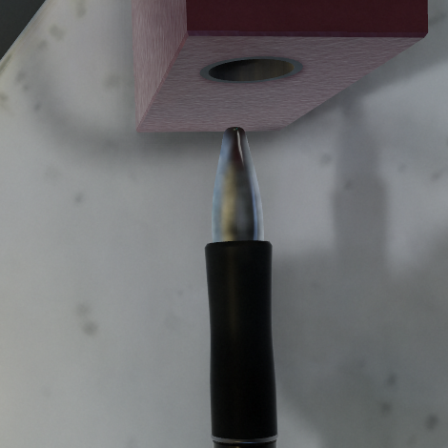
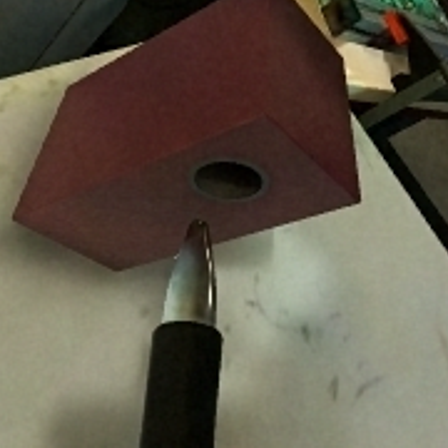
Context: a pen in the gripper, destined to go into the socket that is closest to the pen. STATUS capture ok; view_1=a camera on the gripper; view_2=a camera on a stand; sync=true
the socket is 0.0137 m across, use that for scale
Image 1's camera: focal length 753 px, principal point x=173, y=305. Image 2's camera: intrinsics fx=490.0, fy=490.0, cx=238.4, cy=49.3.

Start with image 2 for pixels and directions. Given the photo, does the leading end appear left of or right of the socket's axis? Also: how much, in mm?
left, 5 mm
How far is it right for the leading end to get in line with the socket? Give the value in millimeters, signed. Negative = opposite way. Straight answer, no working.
+5
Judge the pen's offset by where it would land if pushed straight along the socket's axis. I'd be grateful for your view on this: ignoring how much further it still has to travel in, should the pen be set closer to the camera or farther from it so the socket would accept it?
closer
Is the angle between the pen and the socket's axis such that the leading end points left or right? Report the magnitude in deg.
left, 2°
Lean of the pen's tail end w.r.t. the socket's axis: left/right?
right
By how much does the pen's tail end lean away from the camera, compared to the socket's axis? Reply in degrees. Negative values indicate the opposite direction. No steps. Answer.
-2
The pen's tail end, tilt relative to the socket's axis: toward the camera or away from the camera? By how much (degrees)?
toward, 2°
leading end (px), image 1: x=234, y=128
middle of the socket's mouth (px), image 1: x=250, y=70
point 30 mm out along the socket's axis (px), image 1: x=256, y=258
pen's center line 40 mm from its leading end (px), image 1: x=243, y=368
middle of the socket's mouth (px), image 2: x=228, y=181
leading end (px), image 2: x=199, y=222
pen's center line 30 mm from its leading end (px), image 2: x=180, y=417
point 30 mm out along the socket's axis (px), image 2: x=212, y=352
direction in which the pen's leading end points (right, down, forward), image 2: [0.03, -0.67, 0.74]
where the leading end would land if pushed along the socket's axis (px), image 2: x=204, y=183
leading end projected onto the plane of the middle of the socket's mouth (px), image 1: x=232, y=77
